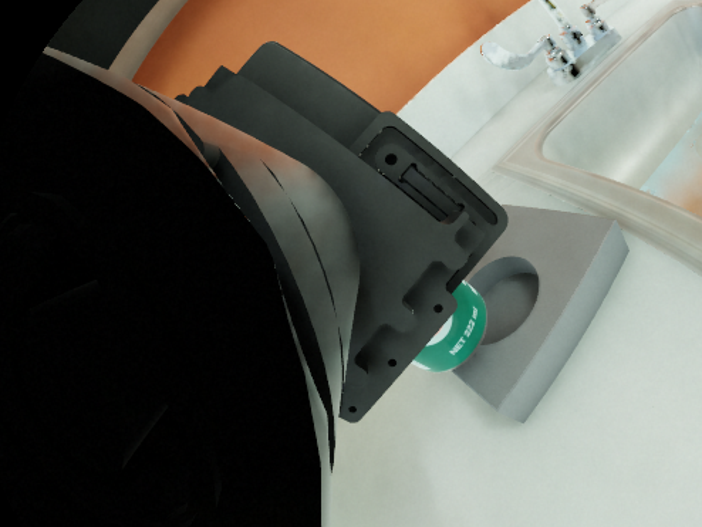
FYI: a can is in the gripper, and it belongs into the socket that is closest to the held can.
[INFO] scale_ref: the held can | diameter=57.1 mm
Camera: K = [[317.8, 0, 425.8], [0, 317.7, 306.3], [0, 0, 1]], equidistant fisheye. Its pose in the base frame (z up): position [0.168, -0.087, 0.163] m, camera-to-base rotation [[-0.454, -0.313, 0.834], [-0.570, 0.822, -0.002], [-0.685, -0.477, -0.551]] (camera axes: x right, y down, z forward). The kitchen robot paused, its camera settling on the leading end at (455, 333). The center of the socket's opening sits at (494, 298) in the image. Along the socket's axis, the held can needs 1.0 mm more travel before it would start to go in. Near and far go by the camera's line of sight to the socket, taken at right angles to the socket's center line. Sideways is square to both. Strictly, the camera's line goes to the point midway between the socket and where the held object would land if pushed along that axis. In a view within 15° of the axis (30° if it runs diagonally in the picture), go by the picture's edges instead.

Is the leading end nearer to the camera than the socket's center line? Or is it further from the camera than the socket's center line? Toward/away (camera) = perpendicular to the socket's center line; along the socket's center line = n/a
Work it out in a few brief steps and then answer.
Leading end at (455, 333), socket at (494, 298)
Gap along the axis ≈ 1.0 mm
Pushed straight in, it lands at (456, 334)
Its miss has a component of 7.8 px further from the camera
Scale that way ≈ 1.09 px/mm
Offset = 7.8 / 1.09 = 7.2 mm
=> further

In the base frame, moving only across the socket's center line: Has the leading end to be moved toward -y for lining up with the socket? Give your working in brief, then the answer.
Move toward the bottom of the picture ≈ -31.4 mm, along [0.09, 1.00, 0.00]
Move further from the camera ≈ -7.2 mm, along [1.00, -0.09, 0.00]
y: -31.4 × 1.0 + -7.2 × -0.09 = -30.8 mm
=> yes

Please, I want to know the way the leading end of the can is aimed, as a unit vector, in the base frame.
[0.01, -0.01, -1.00]

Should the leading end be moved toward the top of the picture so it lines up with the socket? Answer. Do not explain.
yes

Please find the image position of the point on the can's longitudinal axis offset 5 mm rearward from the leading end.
(450, 330)

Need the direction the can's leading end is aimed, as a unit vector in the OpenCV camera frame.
[0.69, 0.47, 0.56]

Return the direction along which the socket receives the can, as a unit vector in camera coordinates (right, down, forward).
[0.69, 0.48, 0.55]
